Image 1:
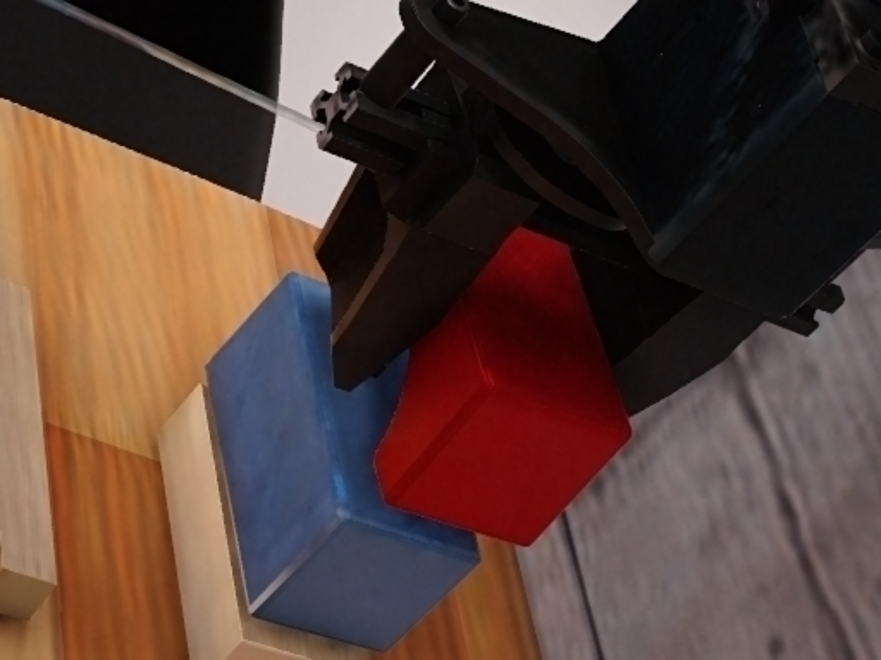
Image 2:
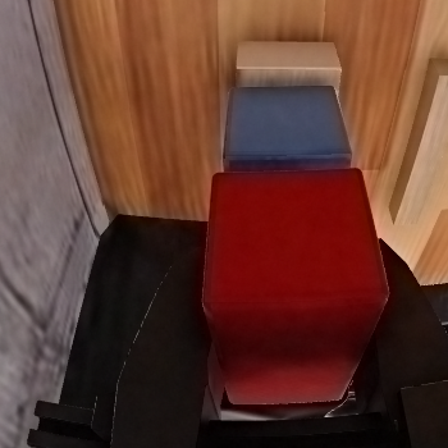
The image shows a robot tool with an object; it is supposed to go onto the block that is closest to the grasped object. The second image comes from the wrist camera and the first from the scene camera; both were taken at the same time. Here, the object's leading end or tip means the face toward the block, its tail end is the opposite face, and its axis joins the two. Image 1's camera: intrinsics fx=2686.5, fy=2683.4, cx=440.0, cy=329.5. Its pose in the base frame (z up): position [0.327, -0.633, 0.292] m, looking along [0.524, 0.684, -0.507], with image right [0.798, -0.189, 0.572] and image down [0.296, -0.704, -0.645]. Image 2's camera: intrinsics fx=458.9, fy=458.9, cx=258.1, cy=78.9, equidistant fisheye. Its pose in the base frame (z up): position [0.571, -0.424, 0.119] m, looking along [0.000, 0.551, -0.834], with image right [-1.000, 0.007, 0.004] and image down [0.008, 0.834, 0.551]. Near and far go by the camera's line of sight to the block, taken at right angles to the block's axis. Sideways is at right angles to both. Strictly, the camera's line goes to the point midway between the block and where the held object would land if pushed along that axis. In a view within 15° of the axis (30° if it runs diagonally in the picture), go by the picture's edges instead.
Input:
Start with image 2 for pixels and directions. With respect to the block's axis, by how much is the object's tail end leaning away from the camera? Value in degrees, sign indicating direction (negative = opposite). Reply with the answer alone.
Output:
1

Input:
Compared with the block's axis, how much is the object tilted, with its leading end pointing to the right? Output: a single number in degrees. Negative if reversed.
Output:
0

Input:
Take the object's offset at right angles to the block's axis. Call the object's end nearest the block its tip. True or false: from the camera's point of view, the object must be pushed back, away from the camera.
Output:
True

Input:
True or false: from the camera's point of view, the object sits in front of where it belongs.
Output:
True
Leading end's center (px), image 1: x=418, y=395
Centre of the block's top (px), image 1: x=386, y=410
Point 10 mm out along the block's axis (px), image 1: x=419, y=372
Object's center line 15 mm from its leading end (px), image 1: x=469, y=337
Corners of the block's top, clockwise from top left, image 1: x=287, y=263, x=424, y=314, x=490, y=565, x=343, y=518
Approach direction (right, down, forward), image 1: [-0.57, 0.65, 0.51]
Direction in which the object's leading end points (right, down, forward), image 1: [-0.57, 0.66, 0.50]
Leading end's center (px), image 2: x=284, y=253
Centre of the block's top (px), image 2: x=283, y=236
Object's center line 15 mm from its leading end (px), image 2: x=287, y=307
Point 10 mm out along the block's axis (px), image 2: x=284, y=268
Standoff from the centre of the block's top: 8.2 mm
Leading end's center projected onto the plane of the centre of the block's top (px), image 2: x=283, y=227
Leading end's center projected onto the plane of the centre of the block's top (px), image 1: x=391, y=426

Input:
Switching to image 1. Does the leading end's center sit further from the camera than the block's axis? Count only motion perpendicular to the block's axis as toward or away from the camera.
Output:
No

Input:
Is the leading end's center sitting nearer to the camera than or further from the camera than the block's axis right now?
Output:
Nearer
